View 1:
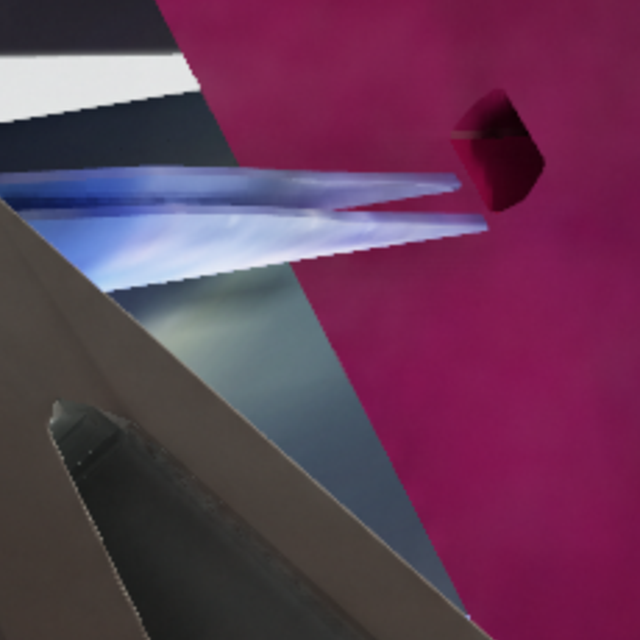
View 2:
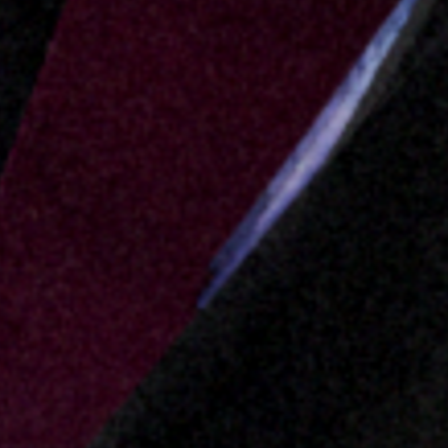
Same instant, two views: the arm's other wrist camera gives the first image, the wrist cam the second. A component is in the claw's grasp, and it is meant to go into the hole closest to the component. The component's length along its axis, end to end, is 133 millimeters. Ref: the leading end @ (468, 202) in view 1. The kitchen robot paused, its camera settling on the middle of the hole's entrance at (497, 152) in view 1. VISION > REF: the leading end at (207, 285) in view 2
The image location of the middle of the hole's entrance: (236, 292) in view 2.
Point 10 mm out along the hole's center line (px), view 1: (401, 156)
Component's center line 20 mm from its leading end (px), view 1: (342, 213)
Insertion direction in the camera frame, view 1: [0.70, 0.11, 0.71]
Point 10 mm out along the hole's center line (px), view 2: (263, 213)
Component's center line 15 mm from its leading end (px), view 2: (284, 203)
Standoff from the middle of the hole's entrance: 2.4 mm
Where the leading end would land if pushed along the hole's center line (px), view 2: (201, 304)
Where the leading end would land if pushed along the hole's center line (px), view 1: (490, 201)
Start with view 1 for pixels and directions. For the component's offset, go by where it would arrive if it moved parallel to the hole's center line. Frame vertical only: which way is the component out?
Toward the bottom
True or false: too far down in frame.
True
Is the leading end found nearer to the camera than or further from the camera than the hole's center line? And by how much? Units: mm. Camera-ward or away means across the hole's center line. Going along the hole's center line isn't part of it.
0.9 mm further
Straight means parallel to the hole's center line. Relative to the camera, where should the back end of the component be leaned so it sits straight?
Away from the camera
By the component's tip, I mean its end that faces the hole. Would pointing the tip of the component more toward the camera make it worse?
No
